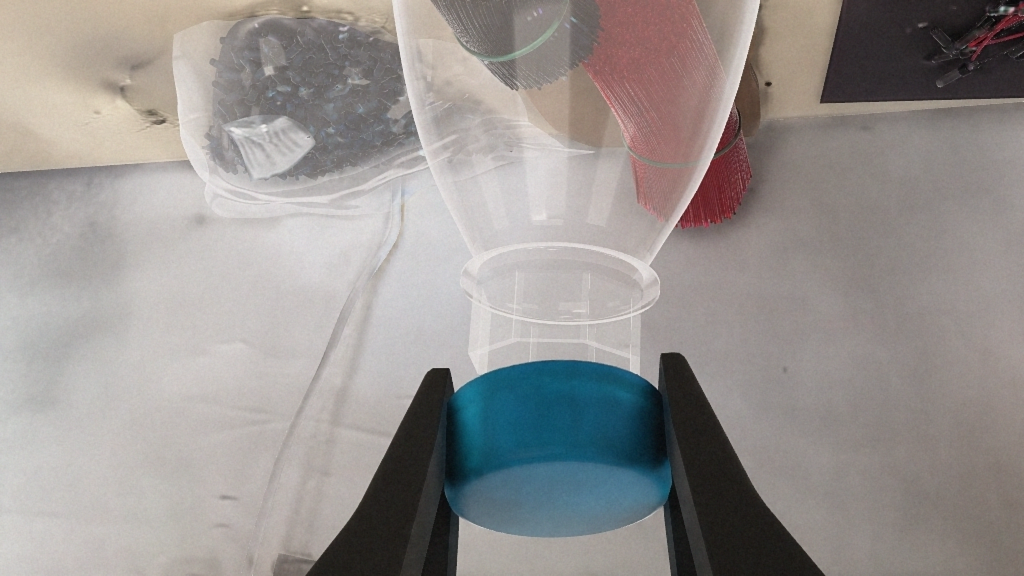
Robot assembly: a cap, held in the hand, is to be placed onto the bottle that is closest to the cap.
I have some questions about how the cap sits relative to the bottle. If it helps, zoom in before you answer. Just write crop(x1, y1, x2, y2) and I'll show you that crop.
crop(420, 216, 780, 576)
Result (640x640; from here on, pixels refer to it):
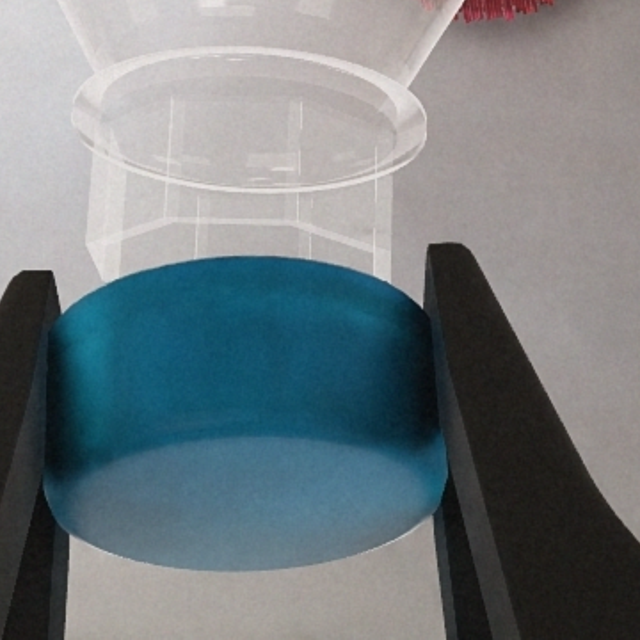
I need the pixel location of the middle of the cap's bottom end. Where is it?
(239, 347)
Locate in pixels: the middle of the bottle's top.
(240, 267)
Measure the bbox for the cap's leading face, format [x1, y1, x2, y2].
[44, 253, 435, 426]
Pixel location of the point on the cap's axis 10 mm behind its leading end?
(243, 459)
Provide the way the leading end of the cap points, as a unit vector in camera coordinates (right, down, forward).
[-0.02, -0.84, 0.54]
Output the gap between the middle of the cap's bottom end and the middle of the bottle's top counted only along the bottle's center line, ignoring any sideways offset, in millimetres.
7
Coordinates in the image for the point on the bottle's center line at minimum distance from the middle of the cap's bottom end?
(236, 347)
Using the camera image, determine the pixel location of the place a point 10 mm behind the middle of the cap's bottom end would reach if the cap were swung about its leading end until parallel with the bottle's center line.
(233, 466)
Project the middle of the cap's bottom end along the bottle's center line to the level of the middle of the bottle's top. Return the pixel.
(243, 267)
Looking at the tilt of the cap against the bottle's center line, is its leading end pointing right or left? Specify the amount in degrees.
5° left
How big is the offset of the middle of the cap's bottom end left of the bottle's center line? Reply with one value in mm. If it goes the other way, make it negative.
0
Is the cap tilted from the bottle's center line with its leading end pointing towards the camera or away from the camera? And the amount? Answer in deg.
11° away
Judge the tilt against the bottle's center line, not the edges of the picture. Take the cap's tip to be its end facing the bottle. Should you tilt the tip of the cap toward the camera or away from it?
toward
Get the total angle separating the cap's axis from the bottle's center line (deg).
12
